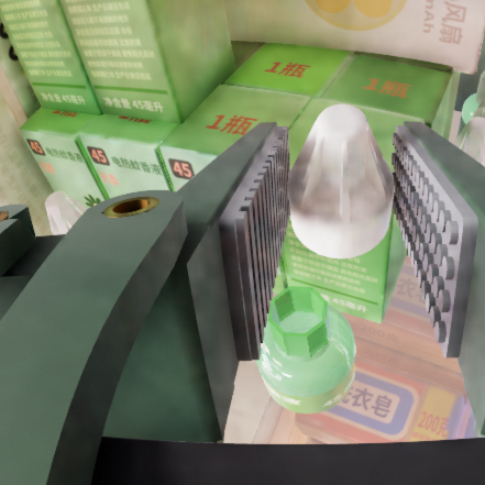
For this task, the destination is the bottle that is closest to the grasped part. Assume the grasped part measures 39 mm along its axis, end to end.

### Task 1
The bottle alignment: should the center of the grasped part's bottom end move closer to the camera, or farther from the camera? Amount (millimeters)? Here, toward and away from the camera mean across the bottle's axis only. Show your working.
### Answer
Leading end at [340, 213], bottle at [297, 310]
Gap along the axis ≈ 45.2 mm
Pushed straight on, it lands at [343, 301]
Its miss has a component of 3.9 px farther from the camera
Scale that way ≈ 2.46 px/mm
Offset = 3.9 / 2.46 = 1.6 mm
=> Closer, 1.6 mm
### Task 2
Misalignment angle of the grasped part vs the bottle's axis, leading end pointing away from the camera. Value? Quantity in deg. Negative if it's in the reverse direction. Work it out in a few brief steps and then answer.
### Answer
If it were straight, the grasped part would be seen about 42° from end-on
It's seen about 30° from end-on
Its top leans 42 - 30 = 12° closer to the camera, so its leading end points farther from the camera
=> 12
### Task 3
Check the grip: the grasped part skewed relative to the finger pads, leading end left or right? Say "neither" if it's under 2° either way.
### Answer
neither
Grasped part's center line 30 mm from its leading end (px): [341, 146]
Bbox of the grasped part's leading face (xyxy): [290, 173, 389, 259]
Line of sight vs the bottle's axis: 31°
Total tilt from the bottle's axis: 13°
